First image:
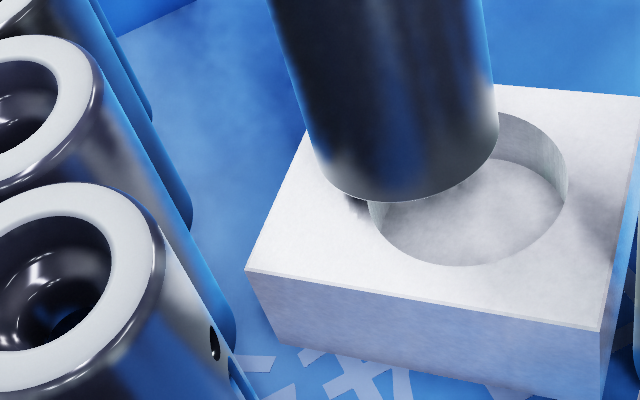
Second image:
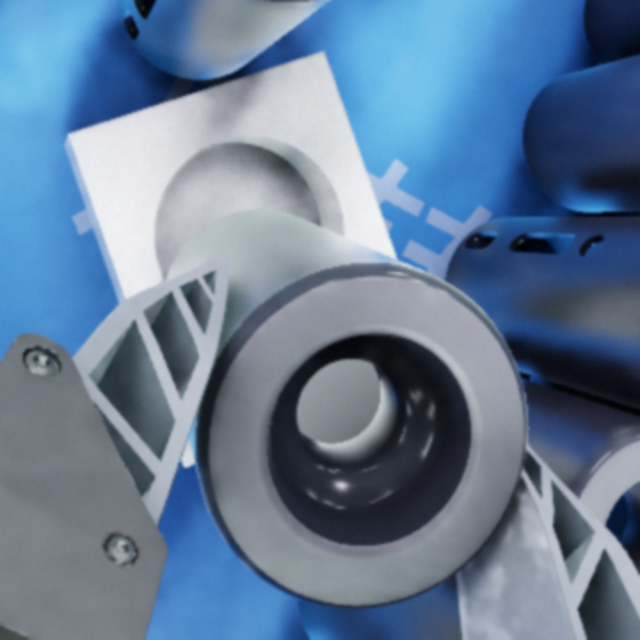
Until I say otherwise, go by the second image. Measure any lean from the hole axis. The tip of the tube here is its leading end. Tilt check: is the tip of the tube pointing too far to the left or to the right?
right

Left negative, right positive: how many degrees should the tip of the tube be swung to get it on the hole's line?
-5°

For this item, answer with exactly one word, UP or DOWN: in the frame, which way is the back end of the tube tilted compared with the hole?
DOWN

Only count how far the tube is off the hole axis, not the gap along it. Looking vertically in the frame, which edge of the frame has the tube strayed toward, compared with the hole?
The bottom edge

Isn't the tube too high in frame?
No

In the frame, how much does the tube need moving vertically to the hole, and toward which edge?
19 mm, toward the top edge
